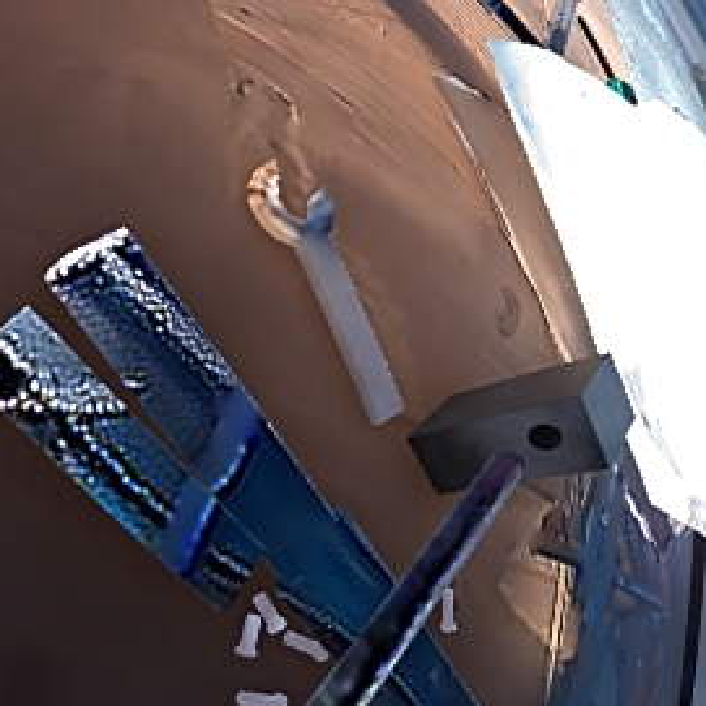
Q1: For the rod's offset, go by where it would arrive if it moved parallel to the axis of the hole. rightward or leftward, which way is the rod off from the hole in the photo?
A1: leftward
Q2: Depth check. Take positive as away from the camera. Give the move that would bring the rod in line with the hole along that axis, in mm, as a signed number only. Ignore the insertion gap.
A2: +2.8
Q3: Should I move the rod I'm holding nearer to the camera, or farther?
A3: I should move it farther.
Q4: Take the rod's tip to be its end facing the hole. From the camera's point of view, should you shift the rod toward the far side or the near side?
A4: The far side
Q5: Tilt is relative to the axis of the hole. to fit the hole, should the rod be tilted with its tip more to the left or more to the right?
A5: right
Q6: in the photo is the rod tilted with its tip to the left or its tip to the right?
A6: left
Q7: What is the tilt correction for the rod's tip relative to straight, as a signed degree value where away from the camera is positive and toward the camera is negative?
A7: -3°
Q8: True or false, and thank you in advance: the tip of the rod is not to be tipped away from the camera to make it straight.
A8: True
